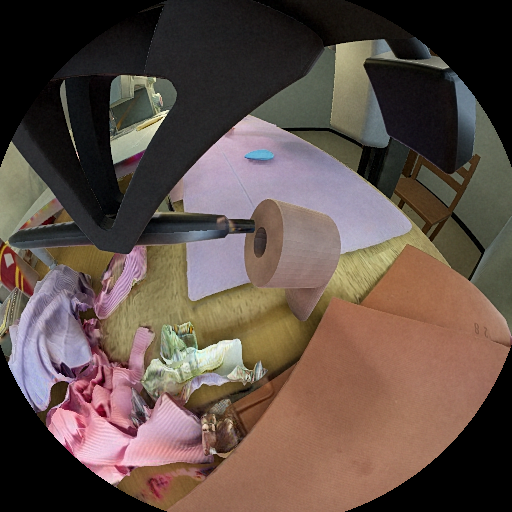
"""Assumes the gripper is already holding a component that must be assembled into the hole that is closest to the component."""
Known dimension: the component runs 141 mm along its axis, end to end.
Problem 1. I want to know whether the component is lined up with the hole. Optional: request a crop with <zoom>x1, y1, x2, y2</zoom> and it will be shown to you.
<zoom>170, 140, 340, 310</zoom>
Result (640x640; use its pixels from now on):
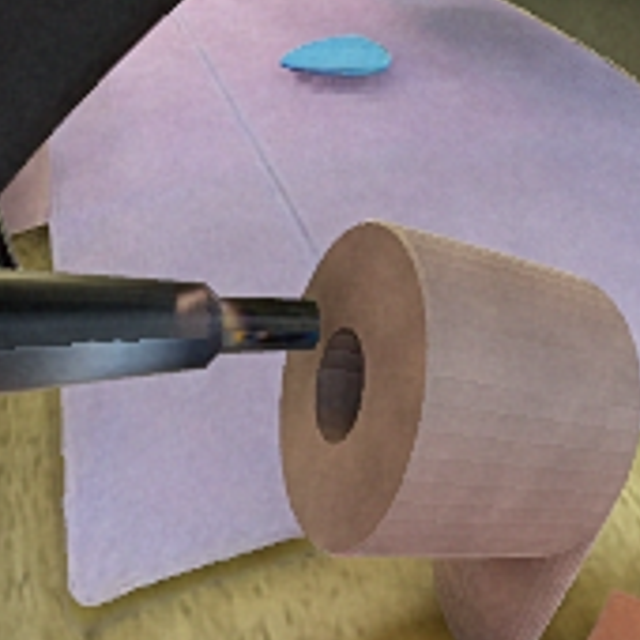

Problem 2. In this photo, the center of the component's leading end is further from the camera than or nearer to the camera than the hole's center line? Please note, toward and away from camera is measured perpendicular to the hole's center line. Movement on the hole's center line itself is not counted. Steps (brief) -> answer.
Leading end at [313, 324], hole at [338, 385]
Gap along the axis ≈ 4.9 mm
Pushed straight in, it lands at [355, 331]
Its miss has a component of 9.5 px nearer to the camera
Scale that way ≈ 3.82 px/mm
Offset = 9.5 / 3.82 = 2.5 mm
Answer: nearer

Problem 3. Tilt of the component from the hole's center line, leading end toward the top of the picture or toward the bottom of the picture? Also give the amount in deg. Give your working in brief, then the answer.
Leading end at [313, 324]
20 mm back along its center line: [120, 324]
If it were straight, that would be at [124, 296]
The difference has a component of 27.0 px toward the bottom of the picture
At about 10.12 px/mm, that's 27.0 / 10.12 = 2.7 mm
Its rear end leans asin(2.7 / 20) = 8° that way, so its leading end points toward the top of the picture
Answer: 8° up

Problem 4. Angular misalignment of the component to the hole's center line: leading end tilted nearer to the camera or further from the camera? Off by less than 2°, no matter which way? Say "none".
nearer

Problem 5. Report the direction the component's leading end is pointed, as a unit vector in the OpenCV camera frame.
[0.96, -0.03, 0.27]

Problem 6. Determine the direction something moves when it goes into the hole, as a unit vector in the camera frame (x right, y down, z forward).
[0.91, 0.09, 0.40]

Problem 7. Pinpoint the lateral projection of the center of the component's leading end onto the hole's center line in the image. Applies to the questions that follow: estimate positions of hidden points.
[296, 380]
